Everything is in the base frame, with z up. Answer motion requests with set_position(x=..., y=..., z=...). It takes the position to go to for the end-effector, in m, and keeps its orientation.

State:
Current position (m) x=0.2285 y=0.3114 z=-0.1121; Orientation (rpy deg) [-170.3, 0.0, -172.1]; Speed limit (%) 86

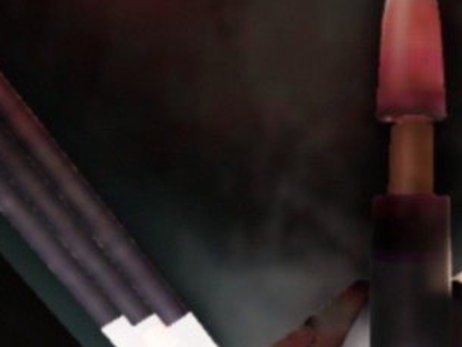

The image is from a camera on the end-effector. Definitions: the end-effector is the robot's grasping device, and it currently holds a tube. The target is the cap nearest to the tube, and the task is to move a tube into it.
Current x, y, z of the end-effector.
x=0.2285 y=0.3114 z=-0.1121

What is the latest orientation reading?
[-170.3, 0.0, -172.1]
